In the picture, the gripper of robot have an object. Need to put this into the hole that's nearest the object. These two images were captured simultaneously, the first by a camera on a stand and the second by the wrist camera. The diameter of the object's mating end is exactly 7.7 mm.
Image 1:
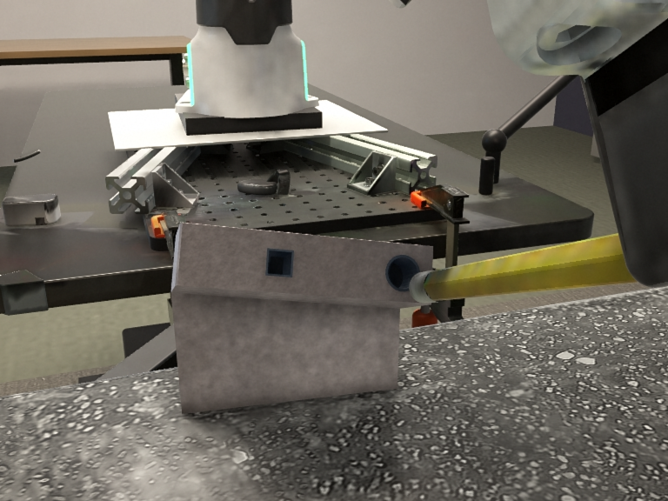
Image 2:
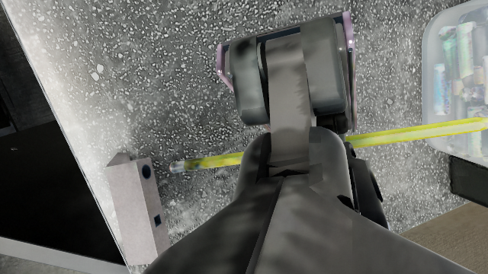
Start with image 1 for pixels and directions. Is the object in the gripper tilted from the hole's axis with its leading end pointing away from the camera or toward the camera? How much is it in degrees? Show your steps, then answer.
Leading end at (420, 288)
50 mm back along its center line: (517, 273)
If it were straight, that would be at (524, 268)
The difference has a component of 8.0 px toward the camera
At about 4.85 px/mm, that's 8.0 / 4.85 = 1.6 mm
Its back end leans asin(1.6 / 50) = 2° that way, so its leading end points away from the camera
Answer: 2° away
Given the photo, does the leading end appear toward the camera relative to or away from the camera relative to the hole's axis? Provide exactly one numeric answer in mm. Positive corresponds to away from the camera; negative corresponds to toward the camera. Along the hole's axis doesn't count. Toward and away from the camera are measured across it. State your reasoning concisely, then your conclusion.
Image 1: leading end at (420, 288), hole at (402, 273)
Image 2: leading end at (171, 168), hole at (146, 171)
Let g be the gap along the axis, d the offset away from image 1's camera, and s the offset downward in image 1
s ≈ 4.8 mm
In image 1 it looks 3.3 mm out along the axis: 0.37 g + 0.93 d - 0.03 s = 3.3
In image 2 it looks 16.2 mm out along the axis: 0.8 g - 0.24 d + 0.55 s = 16.2
Solving: g = 16.1 mm, d = -2.7 mm
Answer: -2.7
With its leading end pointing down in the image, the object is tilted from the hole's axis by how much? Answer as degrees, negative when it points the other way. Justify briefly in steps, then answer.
Leading end at (420, 288)
50 mm back along its center line: (517, 273)
If it were straight, that would be at (524, 268)
The difference has a component of 4.1 px down in the image
At about 5.49 px/mm, that's 4.1 / 5.49 = 0.7 mm
Its back end leans asin(0.7 / 50) = 1° that way, so its leading end points up in the image
Answer: -1
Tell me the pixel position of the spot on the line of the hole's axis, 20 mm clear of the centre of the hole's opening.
(431, 265)
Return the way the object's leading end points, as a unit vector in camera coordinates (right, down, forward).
[-0.24, 0.10, 0.97]
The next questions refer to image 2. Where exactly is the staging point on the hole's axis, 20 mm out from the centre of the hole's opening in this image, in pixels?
(172, 167)
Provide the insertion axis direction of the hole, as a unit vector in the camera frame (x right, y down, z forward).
[-0.94, 0.18, 0.29]
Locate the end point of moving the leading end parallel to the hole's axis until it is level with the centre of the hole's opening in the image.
(151, 171)
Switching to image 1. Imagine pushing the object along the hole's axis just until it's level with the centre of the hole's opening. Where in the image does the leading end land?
(397, 292)
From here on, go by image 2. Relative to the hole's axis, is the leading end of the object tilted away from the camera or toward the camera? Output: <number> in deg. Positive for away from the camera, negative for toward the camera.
-2
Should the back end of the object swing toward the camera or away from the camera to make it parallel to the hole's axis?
toward
